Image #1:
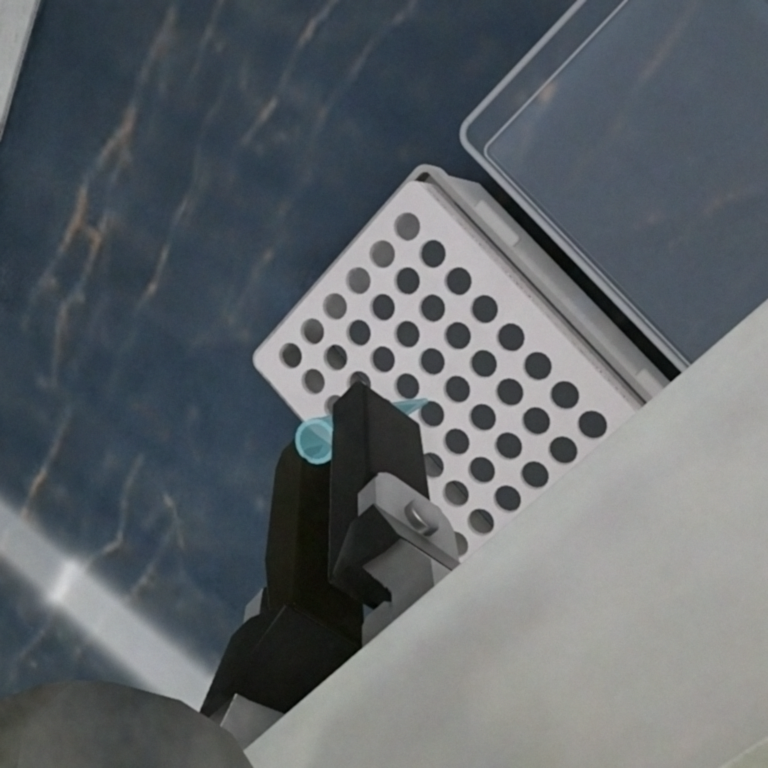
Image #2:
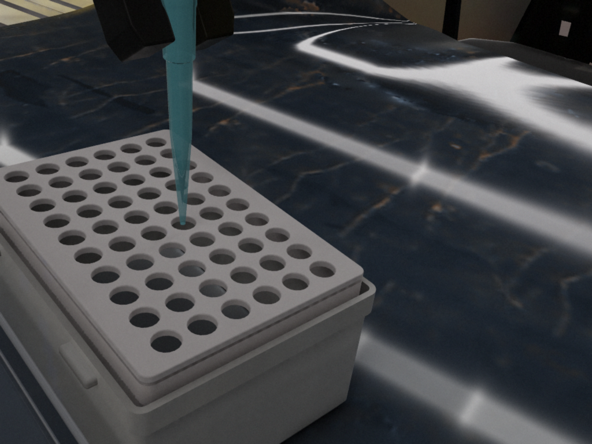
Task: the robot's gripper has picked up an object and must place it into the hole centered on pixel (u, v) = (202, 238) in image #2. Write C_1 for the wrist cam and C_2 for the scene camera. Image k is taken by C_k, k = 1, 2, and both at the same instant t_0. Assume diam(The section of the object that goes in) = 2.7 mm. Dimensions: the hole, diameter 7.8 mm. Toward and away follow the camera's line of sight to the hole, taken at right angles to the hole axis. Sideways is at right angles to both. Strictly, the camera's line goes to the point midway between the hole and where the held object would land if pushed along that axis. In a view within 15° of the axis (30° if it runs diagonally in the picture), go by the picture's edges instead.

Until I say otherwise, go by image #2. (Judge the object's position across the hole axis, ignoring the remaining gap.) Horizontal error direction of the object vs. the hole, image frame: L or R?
L
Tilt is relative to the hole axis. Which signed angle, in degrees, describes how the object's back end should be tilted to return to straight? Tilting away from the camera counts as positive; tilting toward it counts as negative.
+2°
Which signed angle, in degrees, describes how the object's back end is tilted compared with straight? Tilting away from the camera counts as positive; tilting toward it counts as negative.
-2°
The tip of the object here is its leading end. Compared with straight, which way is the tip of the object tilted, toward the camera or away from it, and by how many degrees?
Away from the camera, 2°
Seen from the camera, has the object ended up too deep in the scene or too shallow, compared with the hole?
Too deep
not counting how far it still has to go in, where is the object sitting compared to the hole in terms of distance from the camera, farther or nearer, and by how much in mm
farther, 4.5 mm
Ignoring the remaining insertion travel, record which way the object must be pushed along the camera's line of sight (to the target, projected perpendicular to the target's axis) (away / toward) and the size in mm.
Toward, 4.5 mm
